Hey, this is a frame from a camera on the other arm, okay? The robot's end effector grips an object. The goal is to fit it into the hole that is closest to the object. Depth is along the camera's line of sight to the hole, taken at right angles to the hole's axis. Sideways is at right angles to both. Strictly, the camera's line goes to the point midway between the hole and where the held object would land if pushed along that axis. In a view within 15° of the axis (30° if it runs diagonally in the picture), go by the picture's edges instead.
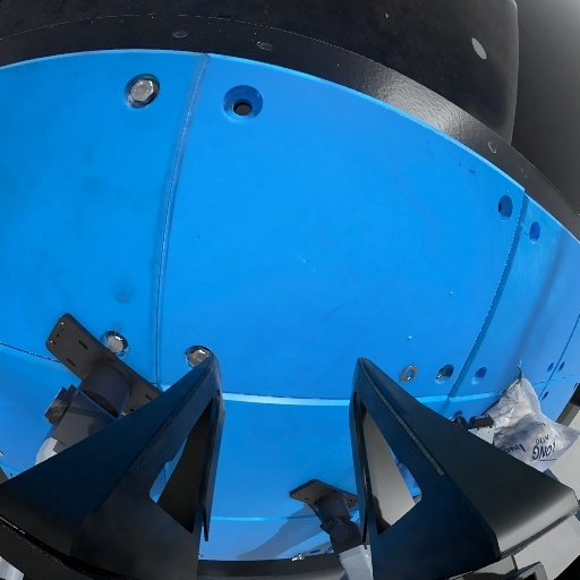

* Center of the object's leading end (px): x=455, y=418
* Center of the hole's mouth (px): x=455, y=417
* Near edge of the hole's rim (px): x=452, y=414
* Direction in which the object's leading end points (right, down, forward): [0.02, -0.56, 0.83]
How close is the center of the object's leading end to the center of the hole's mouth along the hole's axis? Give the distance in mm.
Can't tell exactly from this far: roughly 0 to 62 mm. A closer look would help.
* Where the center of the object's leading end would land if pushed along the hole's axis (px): x=454, y=417
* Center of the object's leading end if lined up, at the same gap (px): x=456, y=419
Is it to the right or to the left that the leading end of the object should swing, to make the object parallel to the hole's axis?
Left
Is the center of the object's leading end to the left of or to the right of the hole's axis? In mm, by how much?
Can't tell exactly from this view: probably between 6.0 mm left and 5.0 mm right. A closer look or another angle would help.
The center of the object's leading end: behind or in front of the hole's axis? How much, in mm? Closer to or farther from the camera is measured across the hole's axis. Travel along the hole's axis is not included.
Hard to tell from this view: somewhere between 26.0 mm in front and 1.0 mm in front. A closer look or another angle would help.
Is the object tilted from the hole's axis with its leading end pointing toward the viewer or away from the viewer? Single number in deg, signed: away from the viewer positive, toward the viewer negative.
-2
